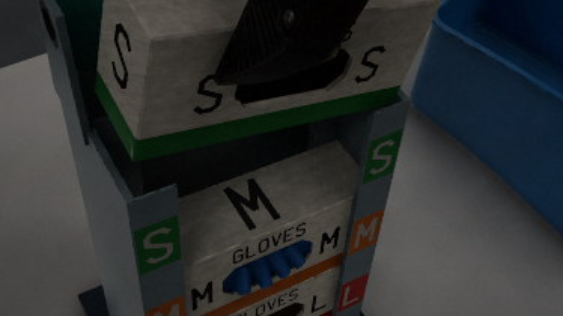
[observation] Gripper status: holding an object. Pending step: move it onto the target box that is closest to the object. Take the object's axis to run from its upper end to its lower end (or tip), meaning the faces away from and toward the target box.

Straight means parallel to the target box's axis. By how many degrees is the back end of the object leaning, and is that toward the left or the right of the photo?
11°, toward the right.
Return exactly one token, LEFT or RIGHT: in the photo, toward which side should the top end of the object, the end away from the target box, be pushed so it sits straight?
LEFT
